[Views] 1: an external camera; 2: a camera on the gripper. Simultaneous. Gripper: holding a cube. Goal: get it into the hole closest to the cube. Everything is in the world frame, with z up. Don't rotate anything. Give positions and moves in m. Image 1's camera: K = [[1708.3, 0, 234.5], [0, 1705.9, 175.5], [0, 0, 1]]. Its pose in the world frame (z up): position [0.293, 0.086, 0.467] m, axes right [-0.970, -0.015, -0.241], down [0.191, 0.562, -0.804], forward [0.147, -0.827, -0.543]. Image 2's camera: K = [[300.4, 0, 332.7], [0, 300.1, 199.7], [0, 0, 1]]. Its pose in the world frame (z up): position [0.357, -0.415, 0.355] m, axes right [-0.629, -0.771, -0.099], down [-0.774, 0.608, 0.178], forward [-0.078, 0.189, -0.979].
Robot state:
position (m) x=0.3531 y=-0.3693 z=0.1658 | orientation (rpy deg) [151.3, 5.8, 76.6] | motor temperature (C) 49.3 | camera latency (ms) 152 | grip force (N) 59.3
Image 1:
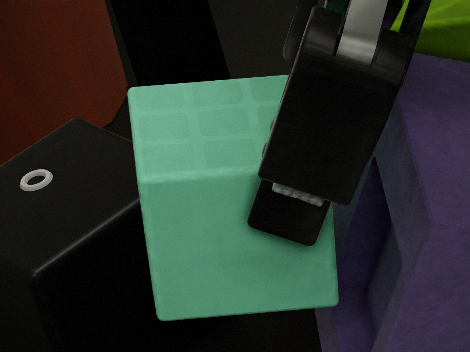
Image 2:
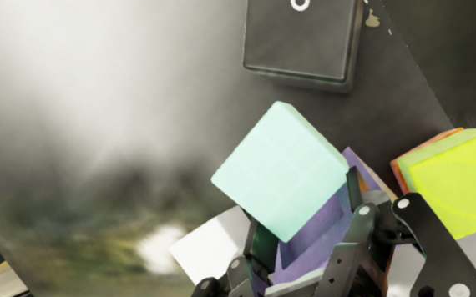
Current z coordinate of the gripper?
0.1658 m
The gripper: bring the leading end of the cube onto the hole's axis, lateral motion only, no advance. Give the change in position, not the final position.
x=0.0050 y=0.0252 z=-0.0138
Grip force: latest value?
59.3 N
